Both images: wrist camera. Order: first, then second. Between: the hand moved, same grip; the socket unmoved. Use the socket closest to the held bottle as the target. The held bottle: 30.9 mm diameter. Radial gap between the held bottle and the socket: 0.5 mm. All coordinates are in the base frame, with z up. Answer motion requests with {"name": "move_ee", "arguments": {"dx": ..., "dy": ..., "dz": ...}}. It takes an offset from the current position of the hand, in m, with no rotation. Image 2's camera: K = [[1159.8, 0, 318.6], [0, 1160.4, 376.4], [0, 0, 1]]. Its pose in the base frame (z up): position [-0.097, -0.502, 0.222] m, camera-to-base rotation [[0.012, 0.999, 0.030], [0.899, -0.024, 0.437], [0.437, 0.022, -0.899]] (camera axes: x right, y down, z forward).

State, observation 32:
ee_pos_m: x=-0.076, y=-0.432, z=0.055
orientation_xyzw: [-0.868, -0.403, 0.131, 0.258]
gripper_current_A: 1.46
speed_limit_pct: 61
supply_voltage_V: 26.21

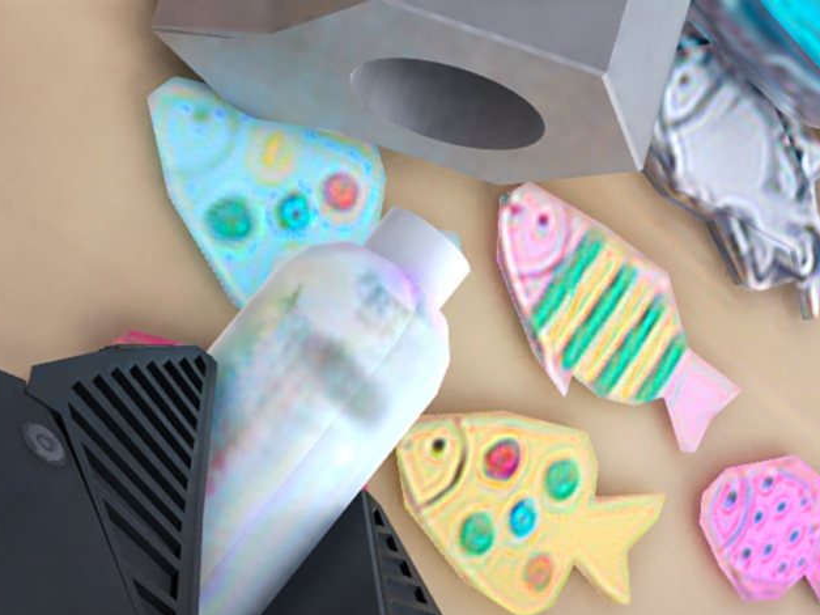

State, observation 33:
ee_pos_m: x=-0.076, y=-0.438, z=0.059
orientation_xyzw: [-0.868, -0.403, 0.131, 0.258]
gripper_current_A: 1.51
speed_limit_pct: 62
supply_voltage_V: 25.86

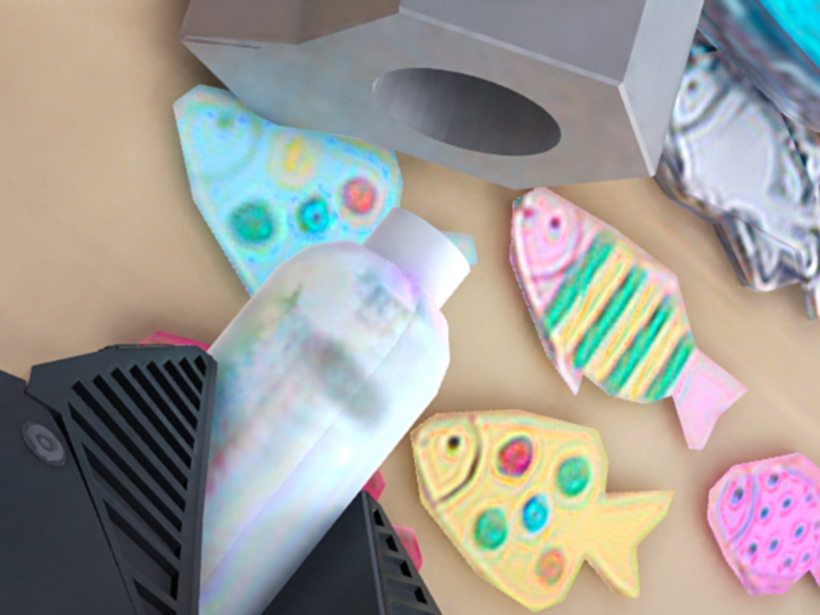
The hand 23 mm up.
{"name": "move_ee", "arguments": {"dx": 0.000, "dy": 0.000, "dz": 0.023}}
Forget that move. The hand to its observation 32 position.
{"name": "move_ee", "arguments": {"dx": 0.000, "dy": 0.006, "dz": -0.004}}
